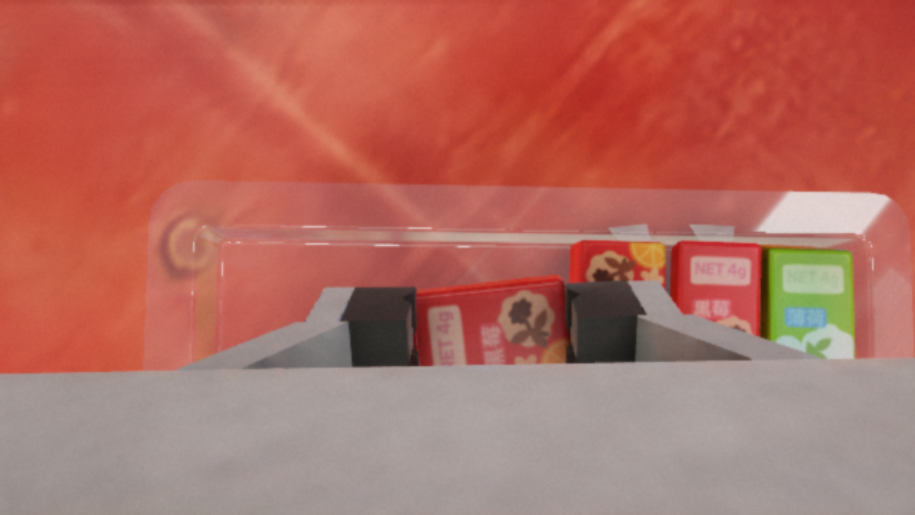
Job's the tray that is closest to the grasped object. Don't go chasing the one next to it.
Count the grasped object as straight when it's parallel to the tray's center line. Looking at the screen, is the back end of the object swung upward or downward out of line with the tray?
downward

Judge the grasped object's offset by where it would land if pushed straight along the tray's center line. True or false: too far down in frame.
True

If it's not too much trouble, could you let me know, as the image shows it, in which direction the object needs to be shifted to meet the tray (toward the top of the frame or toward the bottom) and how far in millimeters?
Toward the top of the frame, 2.7 mm

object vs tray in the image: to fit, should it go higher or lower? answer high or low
high

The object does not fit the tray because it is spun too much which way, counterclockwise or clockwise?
counterclockwise

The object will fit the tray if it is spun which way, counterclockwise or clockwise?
clockwise

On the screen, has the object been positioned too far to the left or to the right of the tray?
It has been positioned too far to the left.

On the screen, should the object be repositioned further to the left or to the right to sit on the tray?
It should be repositioned further to the right.

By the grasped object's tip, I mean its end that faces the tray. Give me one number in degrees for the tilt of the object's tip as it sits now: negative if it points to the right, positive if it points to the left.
-5°

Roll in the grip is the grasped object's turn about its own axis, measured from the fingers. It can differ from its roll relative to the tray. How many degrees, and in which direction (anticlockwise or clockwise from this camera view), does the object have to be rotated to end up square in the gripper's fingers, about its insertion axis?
5°, clockwise

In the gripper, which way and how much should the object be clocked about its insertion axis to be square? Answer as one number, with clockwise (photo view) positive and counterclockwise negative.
5°

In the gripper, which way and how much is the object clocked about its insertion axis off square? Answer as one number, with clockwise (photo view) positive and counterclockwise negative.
-5°
